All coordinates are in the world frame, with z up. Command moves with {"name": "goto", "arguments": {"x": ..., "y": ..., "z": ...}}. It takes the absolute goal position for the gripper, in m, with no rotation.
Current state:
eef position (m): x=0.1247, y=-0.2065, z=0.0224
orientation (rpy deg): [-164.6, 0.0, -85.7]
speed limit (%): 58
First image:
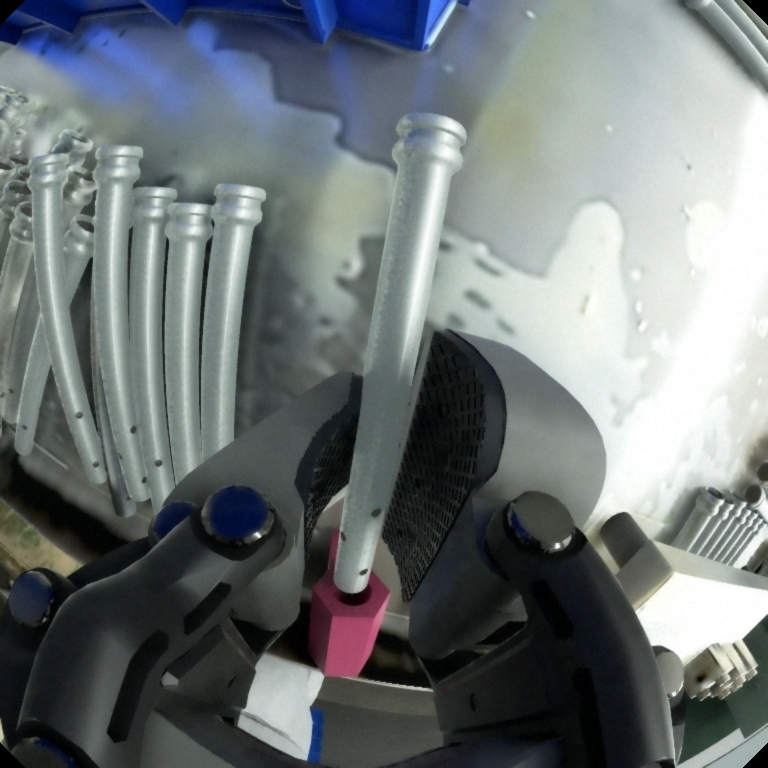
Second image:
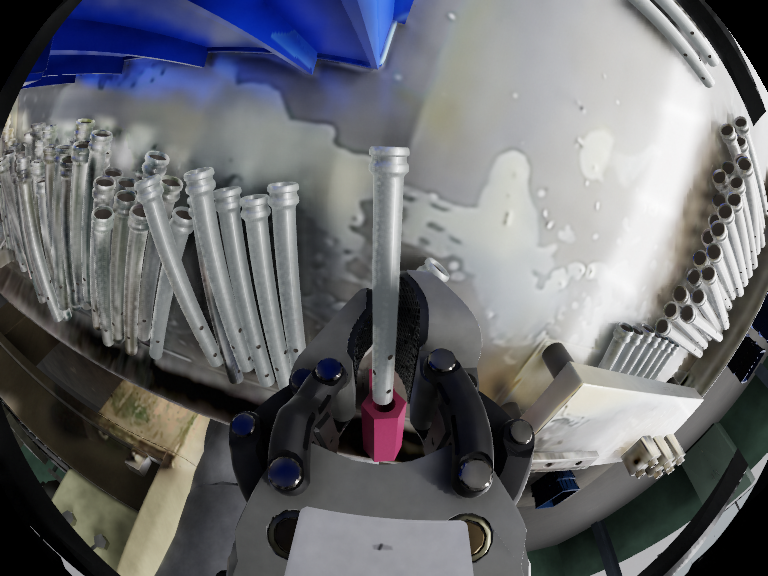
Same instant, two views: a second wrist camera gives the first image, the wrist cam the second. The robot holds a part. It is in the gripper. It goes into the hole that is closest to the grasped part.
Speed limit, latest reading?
58%
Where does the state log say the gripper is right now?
x=0.1247, y=-0.2065, z=0.0224
